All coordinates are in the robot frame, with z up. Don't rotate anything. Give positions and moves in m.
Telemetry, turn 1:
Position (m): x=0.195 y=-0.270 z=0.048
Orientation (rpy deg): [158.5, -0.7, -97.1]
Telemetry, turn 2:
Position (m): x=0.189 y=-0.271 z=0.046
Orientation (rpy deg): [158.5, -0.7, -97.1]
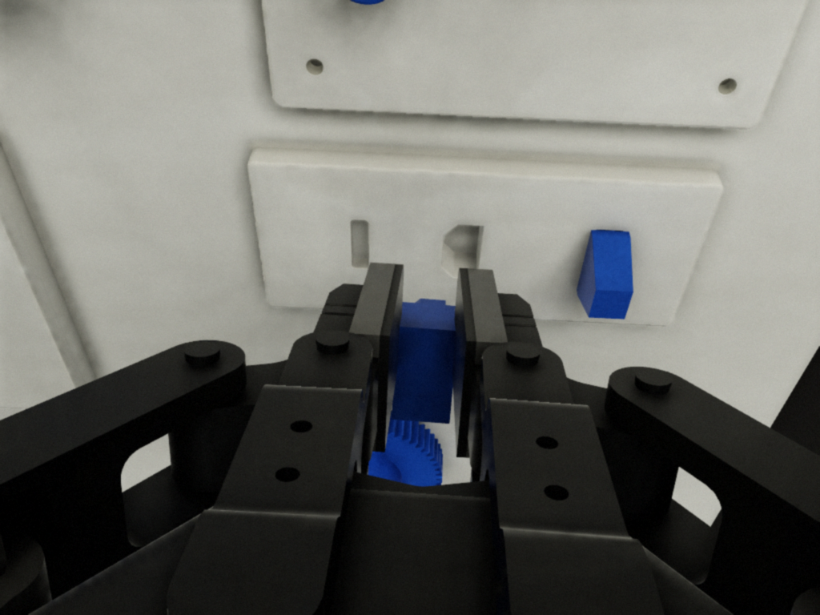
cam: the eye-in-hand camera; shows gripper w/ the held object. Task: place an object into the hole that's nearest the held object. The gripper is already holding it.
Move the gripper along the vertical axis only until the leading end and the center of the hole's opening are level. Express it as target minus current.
x=0.000 y=0.000 z=-0.030
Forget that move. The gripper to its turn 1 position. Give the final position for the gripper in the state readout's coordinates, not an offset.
x=0.195 y=-0.270 z=0.048
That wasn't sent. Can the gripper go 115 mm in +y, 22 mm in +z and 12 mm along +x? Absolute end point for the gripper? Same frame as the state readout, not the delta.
x=0.201 y=-0.156 z=0.068
